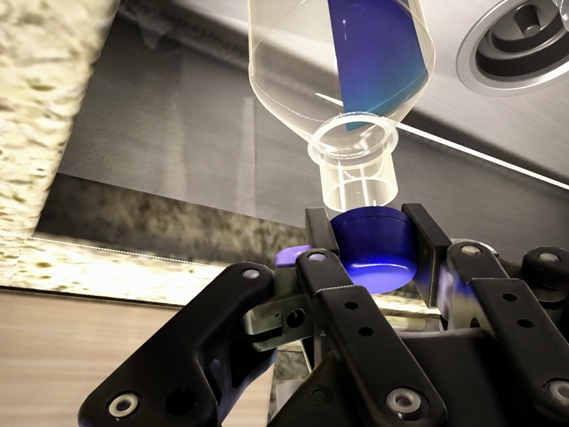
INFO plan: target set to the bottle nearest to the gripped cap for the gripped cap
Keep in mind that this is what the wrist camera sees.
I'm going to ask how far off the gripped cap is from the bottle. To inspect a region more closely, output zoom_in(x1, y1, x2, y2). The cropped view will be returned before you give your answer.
zoom_in(280, 160, 480, 360)
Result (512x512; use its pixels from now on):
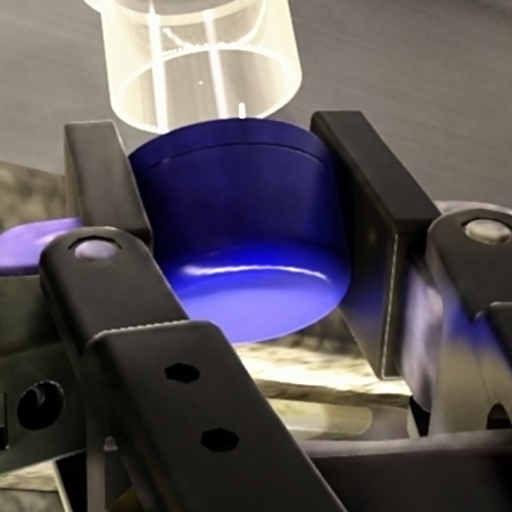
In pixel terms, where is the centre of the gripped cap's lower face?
[219, 176]
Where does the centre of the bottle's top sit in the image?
[205, 91]
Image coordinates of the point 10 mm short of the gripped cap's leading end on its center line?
[230, 240]
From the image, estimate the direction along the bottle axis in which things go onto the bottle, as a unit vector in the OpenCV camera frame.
[-0.06, -0.89, 0.45]
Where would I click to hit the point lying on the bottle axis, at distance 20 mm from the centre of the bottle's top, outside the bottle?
[226, 230]
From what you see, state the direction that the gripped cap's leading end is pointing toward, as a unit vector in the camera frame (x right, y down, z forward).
[-0.05, -0.84, 0.54]
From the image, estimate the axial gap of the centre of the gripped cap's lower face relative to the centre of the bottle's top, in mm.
7.9
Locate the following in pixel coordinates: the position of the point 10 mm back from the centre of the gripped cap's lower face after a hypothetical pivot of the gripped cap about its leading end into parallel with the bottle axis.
[229, 243]
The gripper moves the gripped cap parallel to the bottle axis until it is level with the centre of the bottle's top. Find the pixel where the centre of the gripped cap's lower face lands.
[211, 125]
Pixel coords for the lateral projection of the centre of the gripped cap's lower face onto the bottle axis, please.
[213, 144]
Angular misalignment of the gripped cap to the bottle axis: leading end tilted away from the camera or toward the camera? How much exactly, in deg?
6° away
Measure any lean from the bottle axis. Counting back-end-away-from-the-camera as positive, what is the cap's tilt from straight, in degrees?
-6 degrees
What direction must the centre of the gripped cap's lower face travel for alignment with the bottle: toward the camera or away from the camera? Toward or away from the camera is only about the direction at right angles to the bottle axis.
Toward
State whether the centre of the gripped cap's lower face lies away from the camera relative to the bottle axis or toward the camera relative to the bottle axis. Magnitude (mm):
10.3 mm away
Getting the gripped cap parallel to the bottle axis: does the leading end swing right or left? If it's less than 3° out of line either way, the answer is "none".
none
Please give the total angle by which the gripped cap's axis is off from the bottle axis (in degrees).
6
